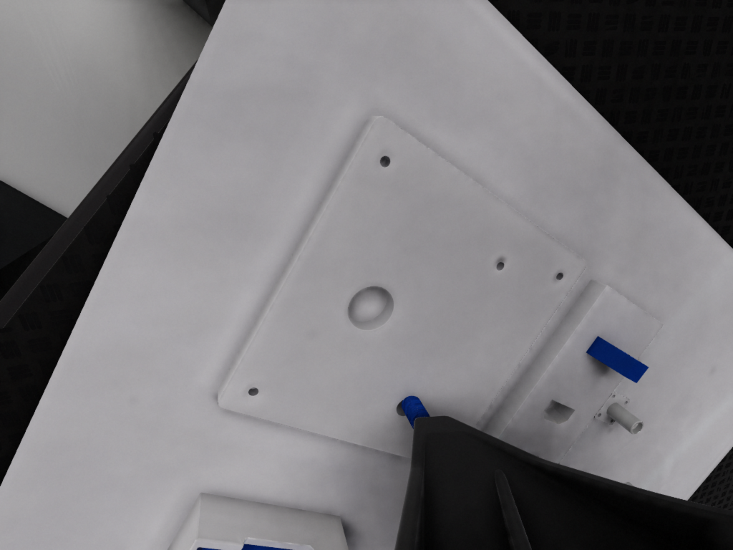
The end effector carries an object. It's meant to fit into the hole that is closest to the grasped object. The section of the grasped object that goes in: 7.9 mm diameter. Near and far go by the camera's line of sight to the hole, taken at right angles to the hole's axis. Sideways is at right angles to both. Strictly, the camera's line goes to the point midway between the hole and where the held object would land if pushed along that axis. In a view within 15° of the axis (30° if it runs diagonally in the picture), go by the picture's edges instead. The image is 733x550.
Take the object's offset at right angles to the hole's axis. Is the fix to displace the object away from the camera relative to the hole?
Yes
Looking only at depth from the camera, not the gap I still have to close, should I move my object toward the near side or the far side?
Toward the far side.
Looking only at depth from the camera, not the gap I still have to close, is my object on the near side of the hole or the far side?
It's on the near side.
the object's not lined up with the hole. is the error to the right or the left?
to the right
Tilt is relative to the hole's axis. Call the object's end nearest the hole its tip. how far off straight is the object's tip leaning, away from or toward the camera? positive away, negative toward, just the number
+8°
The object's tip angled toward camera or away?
away
